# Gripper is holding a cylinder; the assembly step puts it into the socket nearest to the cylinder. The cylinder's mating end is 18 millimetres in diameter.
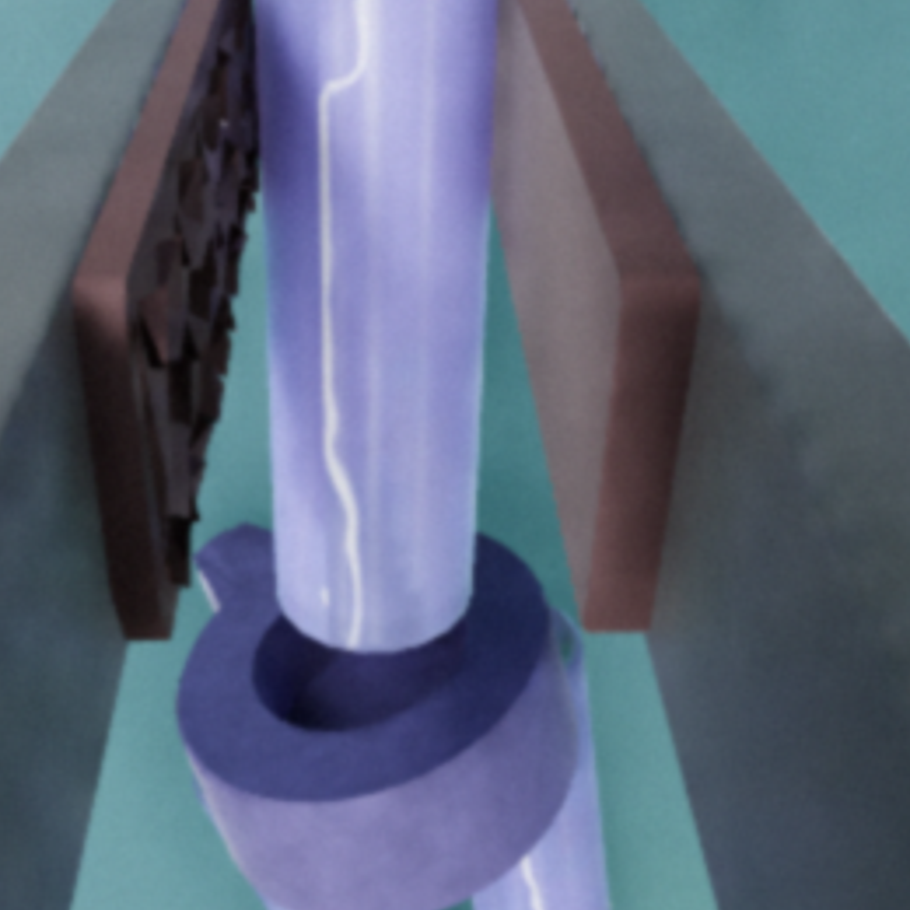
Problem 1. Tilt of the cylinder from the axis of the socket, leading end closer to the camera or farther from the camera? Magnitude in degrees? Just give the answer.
4° farther
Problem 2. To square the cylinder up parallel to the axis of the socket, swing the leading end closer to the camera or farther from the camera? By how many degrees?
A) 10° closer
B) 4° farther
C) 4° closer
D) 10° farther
C
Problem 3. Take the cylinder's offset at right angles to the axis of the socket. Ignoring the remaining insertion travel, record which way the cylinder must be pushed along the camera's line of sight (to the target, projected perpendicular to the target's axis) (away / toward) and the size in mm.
Away, 7 mm
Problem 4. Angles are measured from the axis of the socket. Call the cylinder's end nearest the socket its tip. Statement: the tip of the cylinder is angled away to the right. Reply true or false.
false
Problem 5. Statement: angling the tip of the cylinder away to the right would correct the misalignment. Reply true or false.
true
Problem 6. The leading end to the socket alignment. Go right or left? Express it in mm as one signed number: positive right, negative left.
-3
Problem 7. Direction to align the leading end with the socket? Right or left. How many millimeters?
3 mm left
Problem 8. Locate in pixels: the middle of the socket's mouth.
(359, 642)
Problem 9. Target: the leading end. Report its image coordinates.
(374, 591)
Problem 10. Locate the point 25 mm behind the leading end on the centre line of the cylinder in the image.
(375, 357)
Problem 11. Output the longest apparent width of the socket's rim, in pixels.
227
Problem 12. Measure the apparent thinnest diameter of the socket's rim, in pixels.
150
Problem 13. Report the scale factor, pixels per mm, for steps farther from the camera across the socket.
6.5
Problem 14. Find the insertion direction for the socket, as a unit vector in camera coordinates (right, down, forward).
[0.24, 0.89, 0.39]
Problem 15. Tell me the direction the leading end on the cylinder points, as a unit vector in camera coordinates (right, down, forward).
[-0.02, 0.92, 0.40]
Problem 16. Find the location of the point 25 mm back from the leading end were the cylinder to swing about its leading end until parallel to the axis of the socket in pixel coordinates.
(300, 364)
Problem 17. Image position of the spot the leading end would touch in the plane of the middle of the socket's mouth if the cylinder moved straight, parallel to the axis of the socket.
(403, 681)
